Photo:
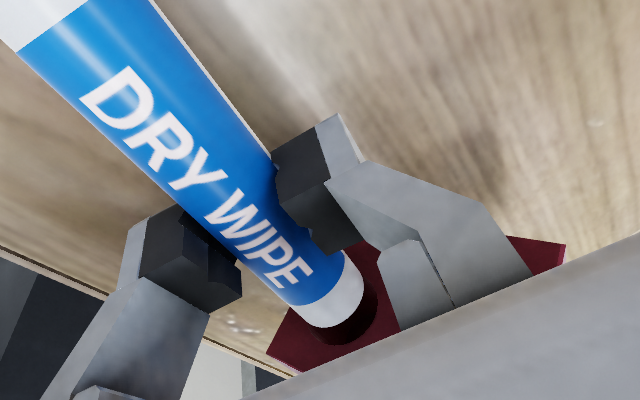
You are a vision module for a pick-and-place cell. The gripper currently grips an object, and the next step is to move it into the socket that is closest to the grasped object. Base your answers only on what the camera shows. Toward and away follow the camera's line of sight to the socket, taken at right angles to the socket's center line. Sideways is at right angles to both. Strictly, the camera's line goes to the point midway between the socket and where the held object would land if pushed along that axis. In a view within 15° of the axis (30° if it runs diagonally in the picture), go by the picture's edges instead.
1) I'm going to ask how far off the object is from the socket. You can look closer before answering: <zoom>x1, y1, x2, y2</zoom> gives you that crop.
<zoom>150, 30, 500, 380</zoom>
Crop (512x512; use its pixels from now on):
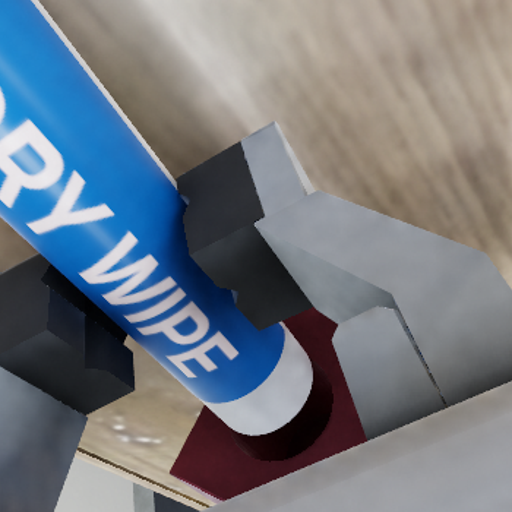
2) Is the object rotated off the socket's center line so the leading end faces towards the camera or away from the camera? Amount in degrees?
Towards, 4 degrees
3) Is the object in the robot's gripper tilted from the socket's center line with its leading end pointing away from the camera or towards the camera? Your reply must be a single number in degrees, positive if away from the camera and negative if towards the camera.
-4
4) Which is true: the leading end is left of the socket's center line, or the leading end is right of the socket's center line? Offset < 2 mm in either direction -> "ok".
ok
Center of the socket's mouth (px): (278,404)
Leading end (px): (265,386)
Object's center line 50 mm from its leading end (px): (83,186)
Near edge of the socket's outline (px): (314,442)
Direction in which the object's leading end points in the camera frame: [0.46, 0.64, 0.61]
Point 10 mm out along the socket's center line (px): (255,380)
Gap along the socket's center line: 7 mm
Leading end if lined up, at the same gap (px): (263,388)
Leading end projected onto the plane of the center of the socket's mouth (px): (280,402)
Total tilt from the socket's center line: 4 degrees
